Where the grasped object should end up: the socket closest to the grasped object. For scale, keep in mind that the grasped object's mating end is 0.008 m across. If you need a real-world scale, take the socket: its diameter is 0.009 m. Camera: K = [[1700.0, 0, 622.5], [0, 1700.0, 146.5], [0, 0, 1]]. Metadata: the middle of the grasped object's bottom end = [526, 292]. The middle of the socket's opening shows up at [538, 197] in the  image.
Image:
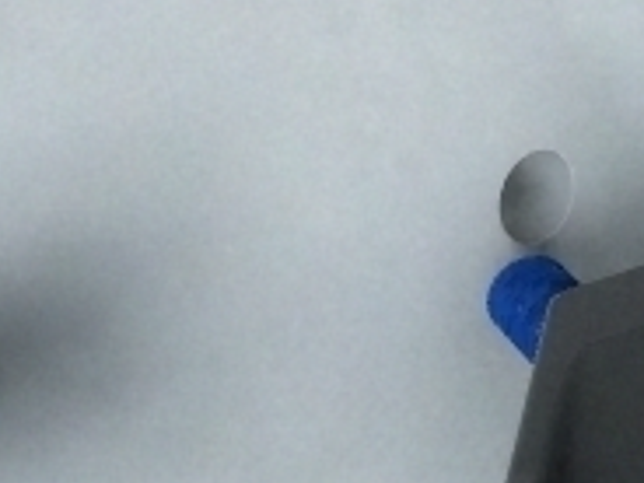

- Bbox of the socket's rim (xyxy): [501, 151, 573, 243]
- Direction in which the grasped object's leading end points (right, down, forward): [-0.46, -0.36, 0.81]
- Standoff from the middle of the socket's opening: 4 mm
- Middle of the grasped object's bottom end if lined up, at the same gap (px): [569, 209]
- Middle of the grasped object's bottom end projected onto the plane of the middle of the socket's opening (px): [495, 279]

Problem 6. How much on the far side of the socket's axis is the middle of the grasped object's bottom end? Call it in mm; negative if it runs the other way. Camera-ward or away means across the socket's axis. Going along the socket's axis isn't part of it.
-1

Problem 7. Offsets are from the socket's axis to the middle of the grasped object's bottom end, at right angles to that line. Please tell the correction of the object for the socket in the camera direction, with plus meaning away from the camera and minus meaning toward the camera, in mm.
+1 mm

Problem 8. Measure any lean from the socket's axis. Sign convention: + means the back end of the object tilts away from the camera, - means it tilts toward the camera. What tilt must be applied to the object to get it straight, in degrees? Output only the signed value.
+10.9
